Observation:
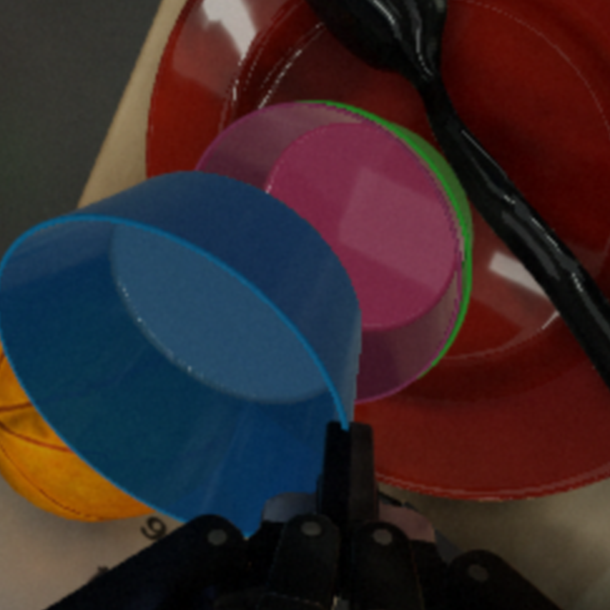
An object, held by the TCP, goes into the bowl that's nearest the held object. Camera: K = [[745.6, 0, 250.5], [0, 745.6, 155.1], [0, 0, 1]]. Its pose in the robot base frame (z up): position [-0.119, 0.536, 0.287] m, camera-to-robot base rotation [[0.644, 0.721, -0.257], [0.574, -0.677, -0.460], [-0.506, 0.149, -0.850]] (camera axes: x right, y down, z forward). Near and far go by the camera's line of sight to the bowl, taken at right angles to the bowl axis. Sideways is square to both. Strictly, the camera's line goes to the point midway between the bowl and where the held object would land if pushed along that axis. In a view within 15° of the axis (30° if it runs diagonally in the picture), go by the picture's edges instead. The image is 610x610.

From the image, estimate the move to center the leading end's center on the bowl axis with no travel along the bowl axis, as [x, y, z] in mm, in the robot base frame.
[5.0, 7.6, 0.0]

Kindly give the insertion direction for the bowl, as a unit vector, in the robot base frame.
[0.00, 0.00, -1.00]

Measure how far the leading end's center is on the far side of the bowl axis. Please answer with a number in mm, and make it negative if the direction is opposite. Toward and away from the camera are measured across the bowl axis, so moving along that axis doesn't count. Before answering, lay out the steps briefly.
Leading end at (229, 290), bowl at (306, 256)
Gap along the axis ≈ 42.0 mm
Pushed straight in, it lands at (286, 258)
Its miss has a component of 18.8 px farther from the camera
Scale that way ≈ 2.19 px/mm
Offset = 18.8 / 2.19 = 8.6 mm
So: 8.6

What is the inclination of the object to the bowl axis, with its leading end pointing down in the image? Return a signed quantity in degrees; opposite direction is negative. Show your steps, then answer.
Leading end at (229, 290)
30 mm back along its center line: (186, 348)
If it were straight, that would be at (178, 320)
The difference has a component of 28.6 px down in the image
At about 3.26 px/mm, that's 28.6 / 3.26 = 8.8 mm
Its back end leans asin(8.8 / 30) = 17° that way, so its leading end points up in the image
So: -17

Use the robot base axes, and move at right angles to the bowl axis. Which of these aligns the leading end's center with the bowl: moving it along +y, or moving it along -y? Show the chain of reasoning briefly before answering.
Move down in the image ≈ 3.2 mm, along [0.97, -0.22, 0.00]
Move farther from the camera ≈ -8.5 mm, along [-0.22, -0.97, 0.00]
y: 3.2 × -0.22 + -8.5 × -0.97 = 7.5 mm
So: +y

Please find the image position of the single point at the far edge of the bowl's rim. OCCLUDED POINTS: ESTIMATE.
(205, 314)

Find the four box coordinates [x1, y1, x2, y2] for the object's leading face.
[113, 169, 362, 397]

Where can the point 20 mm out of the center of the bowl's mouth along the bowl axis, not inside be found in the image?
(282, 270)

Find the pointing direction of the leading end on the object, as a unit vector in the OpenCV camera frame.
[0.43, -0.46, 0.78]

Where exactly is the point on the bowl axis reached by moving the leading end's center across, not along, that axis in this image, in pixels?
(251, 288)
